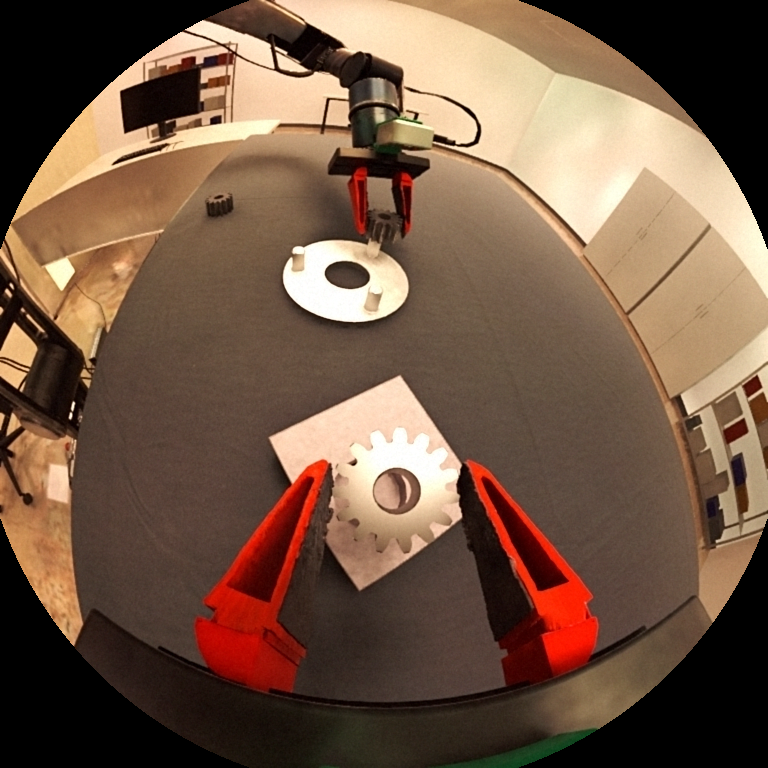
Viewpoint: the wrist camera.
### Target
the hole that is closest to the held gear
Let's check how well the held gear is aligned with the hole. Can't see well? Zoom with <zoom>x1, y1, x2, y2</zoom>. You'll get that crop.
<zoom>280, 420, 490, 630</zoom>
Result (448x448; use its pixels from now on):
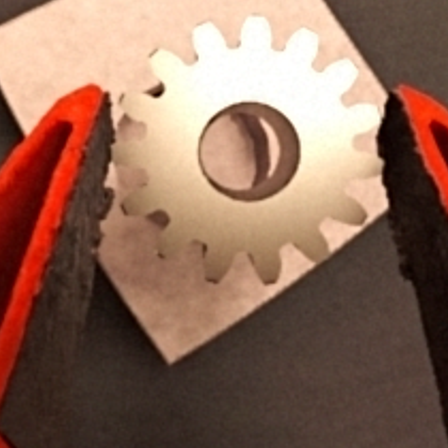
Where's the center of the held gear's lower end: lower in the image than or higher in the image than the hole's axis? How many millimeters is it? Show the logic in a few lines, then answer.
Leading end at x=239, y=151, hole at x=193, y=154
Gap along the axis ≈ 54.8 mm
Pushed straight in, it lands at x=188, y=174
Its miss has a component of 20.0 px down in the image
Scale that way ≈ 3.48 px/mm
Offset = 20.0 / 3.48 = 5.7 mm
Answer: Lower, 5.7 mm
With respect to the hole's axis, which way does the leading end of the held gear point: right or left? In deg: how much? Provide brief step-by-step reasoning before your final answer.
Leading end at x=239, y=151
20 mm back along its center line: x=247, y=151
If it were straight, that would be at x=271, y=135
The difference has a component of 23.7 px left
At about 6.0 px/mm, that's 23.7 / 6.0 = 4.0 mm
Its rear end leans asin(4.0 / 20) = 12° that way, so its leading end points right
Answer: Right, 12 degrees
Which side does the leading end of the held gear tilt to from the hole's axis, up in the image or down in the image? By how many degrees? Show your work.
Leading end at x=239, y=151
20 mm back along its center line: x=247, y=151
If it were straight, that would be at x=271, y=135
The difference has a component of 15.0 px down in the image
At about 6.07 px/mm, that's 15.0 / 6.07 = 2.5 mm
Its rear end leans asin(2.5 / 20) = 7° that way, so its leading end points up in the image
Answer: Up, 7 degrees
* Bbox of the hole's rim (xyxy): [112, 78, 270, 233]
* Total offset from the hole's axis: 5.9 mm
